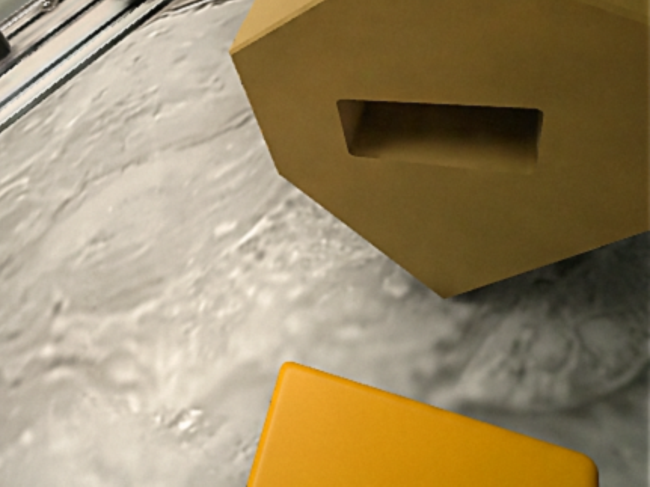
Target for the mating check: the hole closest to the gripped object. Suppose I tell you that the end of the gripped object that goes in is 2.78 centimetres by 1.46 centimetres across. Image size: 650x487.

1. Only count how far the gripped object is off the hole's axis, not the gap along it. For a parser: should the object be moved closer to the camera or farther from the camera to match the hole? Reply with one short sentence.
It should be moved farther from the camera.
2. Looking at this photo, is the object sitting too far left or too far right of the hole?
It's sitting too far right.
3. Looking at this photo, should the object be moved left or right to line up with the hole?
It should be moved left.
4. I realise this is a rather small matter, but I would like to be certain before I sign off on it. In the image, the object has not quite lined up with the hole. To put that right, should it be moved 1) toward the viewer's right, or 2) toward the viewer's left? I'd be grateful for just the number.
2
